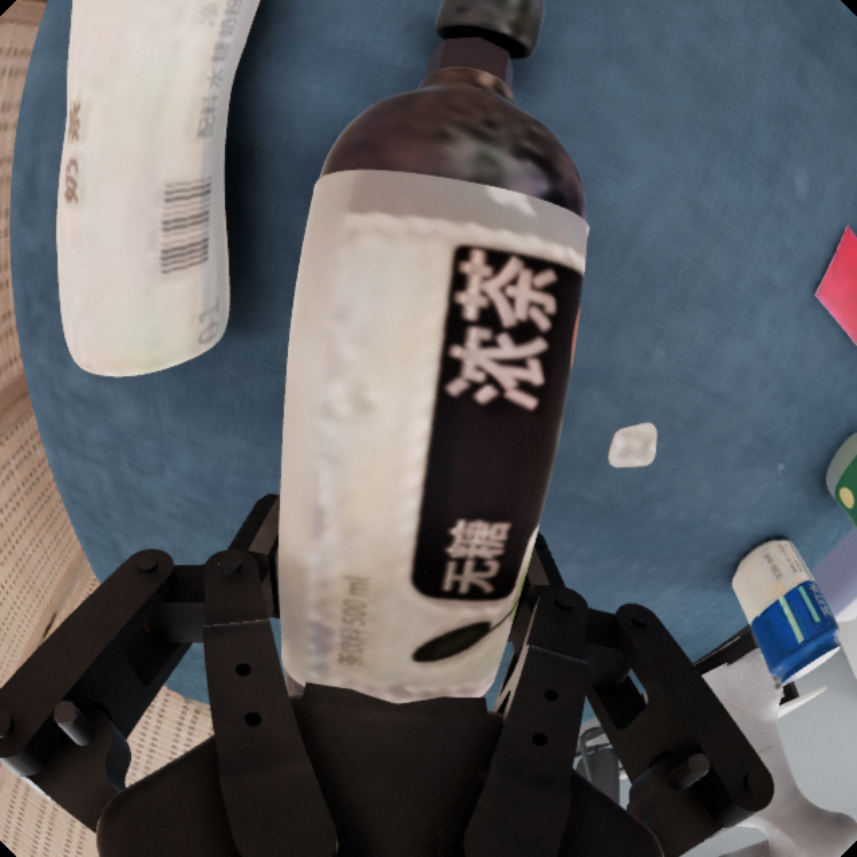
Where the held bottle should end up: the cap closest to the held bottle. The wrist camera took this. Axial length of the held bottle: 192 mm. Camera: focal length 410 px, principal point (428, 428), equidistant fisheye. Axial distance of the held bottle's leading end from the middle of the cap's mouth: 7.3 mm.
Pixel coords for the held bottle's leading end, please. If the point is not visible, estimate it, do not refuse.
(472, 62)
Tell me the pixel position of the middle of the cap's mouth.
(483, 42)
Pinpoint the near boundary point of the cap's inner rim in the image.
(488, 28)
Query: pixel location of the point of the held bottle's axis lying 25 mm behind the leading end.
(461, 130)
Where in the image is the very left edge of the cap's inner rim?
(439, 32)
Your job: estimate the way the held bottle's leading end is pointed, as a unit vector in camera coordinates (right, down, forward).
[0.14, -0.97, -0.20]
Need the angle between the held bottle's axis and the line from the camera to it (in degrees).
50 degrees
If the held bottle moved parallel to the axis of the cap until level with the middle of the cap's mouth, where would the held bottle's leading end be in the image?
(478, 40)
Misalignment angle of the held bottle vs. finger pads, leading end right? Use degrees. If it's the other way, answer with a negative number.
0
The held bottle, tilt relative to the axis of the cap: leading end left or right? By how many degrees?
left, 5 degrees
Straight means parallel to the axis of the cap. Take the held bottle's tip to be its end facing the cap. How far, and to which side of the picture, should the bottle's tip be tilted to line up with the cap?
5° to the right
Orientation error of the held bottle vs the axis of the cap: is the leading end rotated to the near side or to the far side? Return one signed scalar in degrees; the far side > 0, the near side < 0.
24
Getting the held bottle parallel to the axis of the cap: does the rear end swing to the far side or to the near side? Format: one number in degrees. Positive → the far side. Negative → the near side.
24
